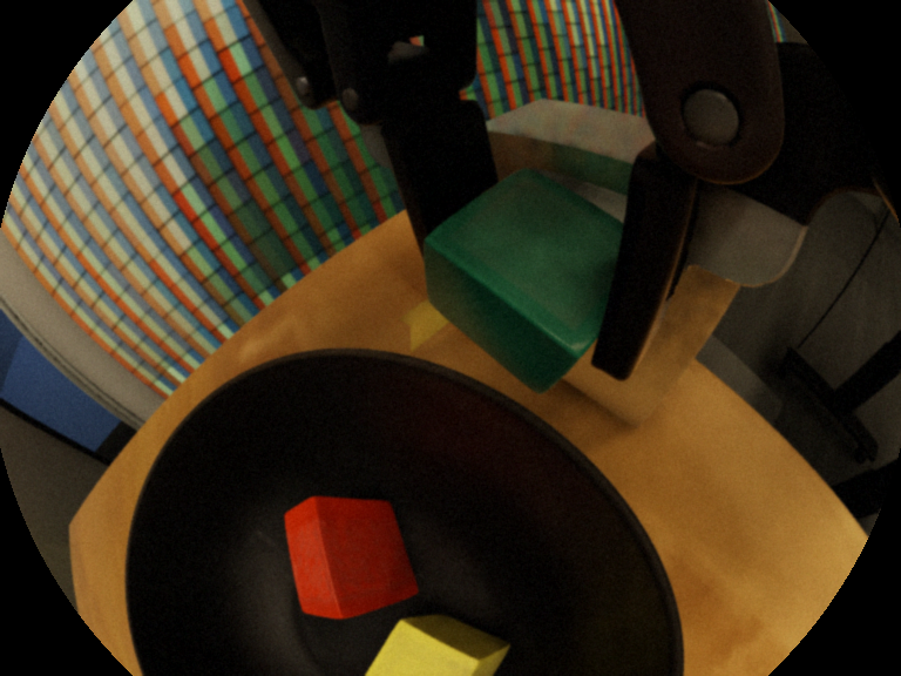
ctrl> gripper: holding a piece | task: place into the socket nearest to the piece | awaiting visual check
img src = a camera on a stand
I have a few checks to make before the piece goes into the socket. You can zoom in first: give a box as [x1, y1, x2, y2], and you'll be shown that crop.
[400, 70, 770, 440]
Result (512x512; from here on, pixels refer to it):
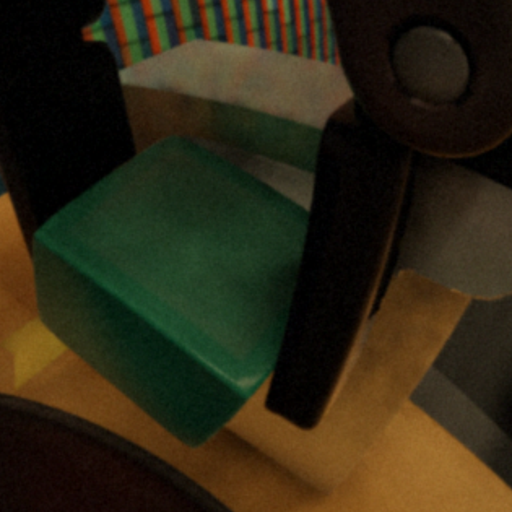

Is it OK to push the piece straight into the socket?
No. Twist the piece 14° counterclockwise, as seen from its tail end. Shift the piece 2.0 mm down in the image and 1.4 mm toward the camera. Then slide it straight in.

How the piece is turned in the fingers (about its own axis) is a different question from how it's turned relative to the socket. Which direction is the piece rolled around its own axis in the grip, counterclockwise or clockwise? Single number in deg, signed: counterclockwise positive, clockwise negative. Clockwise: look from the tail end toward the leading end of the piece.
-15

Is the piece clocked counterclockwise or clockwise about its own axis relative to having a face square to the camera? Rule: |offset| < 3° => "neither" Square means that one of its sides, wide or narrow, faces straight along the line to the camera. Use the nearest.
Counterclockwise

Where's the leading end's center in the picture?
(243, 225)

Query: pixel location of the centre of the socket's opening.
(264, 220)

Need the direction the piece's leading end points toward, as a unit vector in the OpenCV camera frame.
[0.70, -0.66, 0.27]

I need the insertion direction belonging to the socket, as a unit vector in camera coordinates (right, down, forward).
[0.70, -0.66, 0.27]

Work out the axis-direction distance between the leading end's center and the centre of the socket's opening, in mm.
3.4 mm

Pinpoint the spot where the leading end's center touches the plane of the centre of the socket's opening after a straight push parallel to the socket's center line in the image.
(252, 216)

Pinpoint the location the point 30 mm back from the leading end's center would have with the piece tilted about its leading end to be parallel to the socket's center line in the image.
(132, 336)

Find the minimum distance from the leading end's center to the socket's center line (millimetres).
2.4 mm
